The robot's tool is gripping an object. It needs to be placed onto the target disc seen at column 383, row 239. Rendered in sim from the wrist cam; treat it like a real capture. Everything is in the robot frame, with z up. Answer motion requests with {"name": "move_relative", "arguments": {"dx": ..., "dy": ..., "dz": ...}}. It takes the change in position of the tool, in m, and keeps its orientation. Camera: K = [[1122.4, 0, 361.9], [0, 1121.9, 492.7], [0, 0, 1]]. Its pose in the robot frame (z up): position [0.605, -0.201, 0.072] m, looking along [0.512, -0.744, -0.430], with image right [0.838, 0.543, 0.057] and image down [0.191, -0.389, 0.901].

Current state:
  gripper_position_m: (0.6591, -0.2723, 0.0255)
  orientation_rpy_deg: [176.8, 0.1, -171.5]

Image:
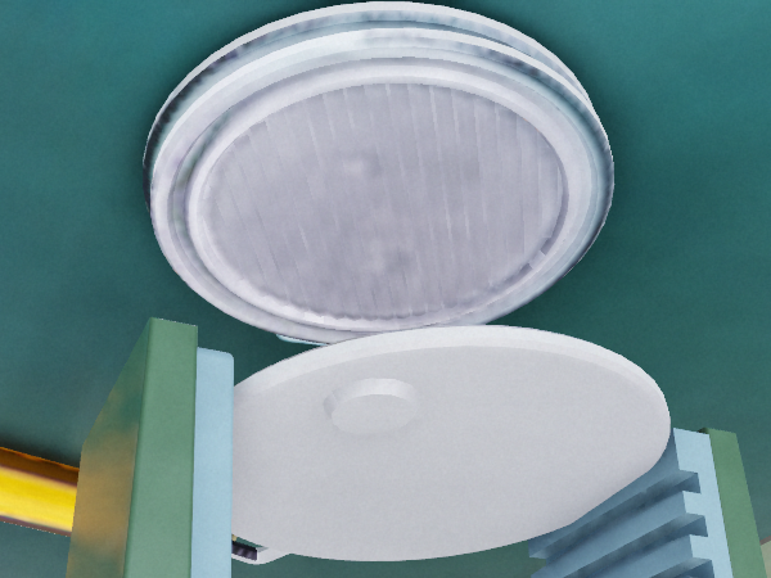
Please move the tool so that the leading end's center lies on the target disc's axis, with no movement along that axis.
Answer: {"name": "move_relative", "arguments": {"dx": -0.0025, "dy": 0.0032, "dz": 0.0000}}

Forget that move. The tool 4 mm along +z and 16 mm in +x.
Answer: {"name": "move_relative", "arguments": {"dx": 0.0160, "dy": 0.0000, "dz": 0.0040}}
